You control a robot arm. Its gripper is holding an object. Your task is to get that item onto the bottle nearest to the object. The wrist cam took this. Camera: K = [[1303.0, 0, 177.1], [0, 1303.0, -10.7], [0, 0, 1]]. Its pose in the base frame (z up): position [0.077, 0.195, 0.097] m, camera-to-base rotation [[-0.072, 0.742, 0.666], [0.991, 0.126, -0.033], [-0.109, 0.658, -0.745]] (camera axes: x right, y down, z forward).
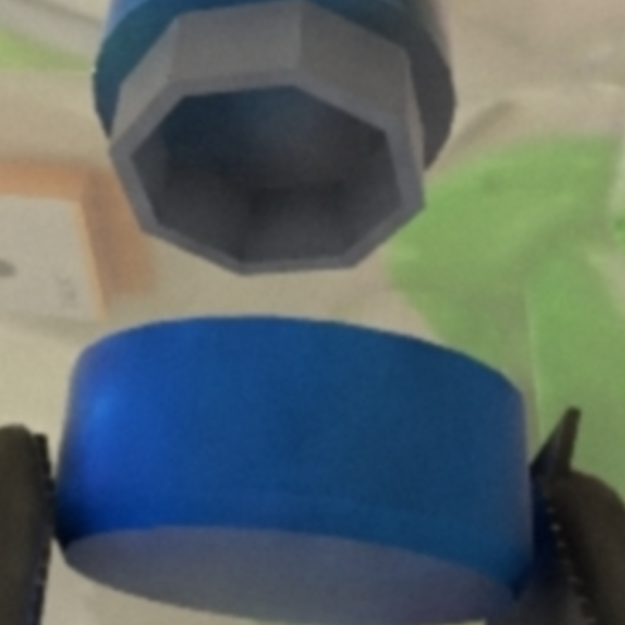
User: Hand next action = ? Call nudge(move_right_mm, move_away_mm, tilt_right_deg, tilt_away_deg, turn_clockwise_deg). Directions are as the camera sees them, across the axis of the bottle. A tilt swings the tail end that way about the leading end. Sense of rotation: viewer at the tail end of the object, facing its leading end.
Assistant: nudge(-2.6, -2.4, 0, -14, 0)

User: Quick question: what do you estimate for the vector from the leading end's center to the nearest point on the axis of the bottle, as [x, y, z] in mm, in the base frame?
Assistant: [-2.2, -2.8, 0.0]

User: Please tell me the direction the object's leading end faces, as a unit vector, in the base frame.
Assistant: [-0.24, -0.02, -0.97]

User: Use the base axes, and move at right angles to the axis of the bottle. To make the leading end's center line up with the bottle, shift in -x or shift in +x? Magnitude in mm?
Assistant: 2.2 mm -x

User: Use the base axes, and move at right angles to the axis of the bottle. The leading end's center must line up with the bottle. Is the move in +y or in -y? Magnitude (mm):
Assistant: 2.8 mm -y

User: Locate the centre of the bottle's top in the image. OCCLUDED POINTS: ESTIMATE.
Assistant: (265,181)

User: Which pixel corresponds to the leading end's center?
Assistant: (294,400)

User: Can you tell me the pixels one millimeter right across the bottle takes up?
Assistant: 15.5

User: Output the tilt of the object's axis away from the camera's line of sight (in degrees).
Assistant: 72.4

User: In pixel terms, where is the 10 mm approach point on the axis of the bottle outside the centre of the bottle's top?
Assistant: (255,310)

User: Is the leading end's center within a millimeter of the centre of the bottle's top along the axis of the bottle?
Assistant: No

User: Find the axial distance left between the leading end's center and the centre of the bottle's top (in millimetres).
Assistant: 14.2

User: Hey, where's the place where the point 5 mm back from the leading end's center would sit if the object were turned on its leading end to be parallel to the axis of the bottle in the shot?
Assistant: (290,481)
